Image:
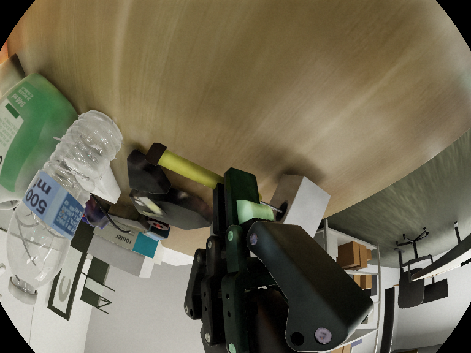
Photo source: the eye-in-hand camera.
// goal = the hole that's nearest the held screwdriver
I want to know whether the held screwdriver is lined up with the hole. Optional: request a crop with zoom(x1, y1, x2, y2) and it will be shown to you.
zoom(250, 190, 350, 290)
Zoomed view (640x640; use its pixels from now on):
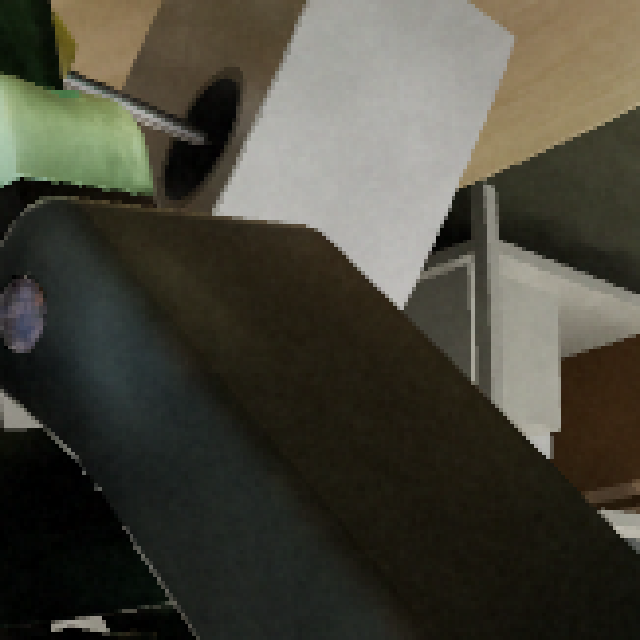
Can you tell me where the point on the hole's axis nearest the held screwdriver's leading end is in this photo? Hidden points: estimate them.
(200, 138)
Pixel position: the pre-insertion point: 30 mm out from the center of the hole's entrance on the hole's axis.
(32, 53)
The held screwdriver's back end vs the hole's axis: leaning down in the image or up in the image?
down
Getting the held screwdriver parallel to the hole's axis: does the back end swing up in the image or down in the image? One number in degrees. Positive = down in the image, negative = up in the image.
-2
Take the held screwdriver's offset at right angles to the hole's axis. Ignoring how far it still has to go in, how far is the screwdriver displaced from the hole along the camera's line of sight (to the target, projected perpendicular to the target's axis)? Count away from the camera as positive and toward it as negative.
-2.6 mm
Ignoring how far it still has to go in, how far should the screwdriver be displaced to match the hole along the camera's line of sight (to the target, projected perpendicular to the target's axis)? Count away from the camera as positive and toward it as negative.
+2.6 mm
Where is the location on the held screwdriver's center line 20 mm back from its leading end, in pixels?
(103, 94)
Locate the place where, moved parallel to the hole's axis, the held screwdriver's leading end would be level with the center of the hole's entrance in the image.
(212, 142)
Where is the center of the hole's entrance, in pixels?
(200, 139)
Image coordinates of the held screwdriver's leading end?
(211, 142)
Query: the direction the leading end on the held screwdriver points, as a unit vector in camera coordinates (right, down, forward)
[0.82, 0.41, 0.41]
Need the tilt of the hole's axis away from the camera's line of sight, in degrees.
51 degrees
